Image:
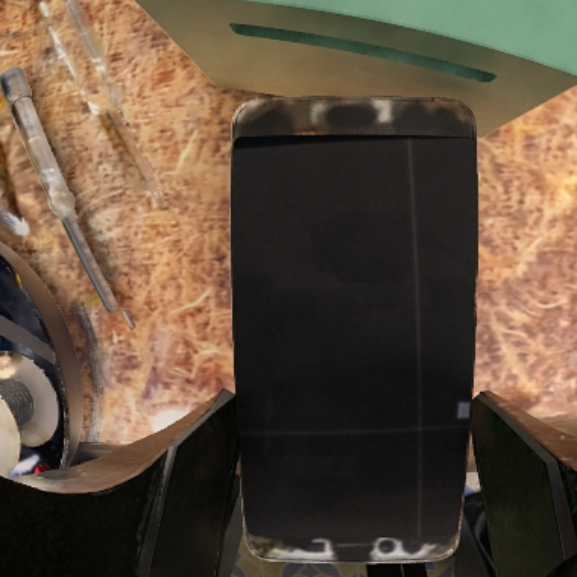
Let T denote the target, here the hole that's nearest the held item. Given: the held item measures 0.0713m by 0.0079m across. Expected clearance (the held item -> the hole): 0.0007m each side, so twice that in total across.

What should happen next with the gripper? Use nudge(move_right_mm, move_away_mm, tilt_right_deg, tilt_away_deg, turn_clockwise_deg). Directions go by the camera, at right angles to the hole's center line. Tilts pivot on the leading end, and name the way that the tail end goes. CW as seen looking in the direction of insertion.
nudge(-0.4, -15.0, -11, 3, 1)
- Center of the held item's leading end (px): (354, 98)
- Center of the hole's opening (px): (362, 48)
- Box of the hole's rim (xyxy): [229, 23, 496, 82]
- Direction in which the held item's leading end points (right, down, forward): [0.00, -1.00, -0.09]
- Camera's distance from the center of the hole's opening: 13.7 cm
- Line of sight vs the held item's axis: 73.3°
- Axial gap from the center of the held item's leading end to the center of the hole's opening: 10.5 mm
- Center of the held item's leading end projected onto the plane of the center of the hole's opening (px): (360, 65)
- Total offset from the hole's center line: 15.0 mm
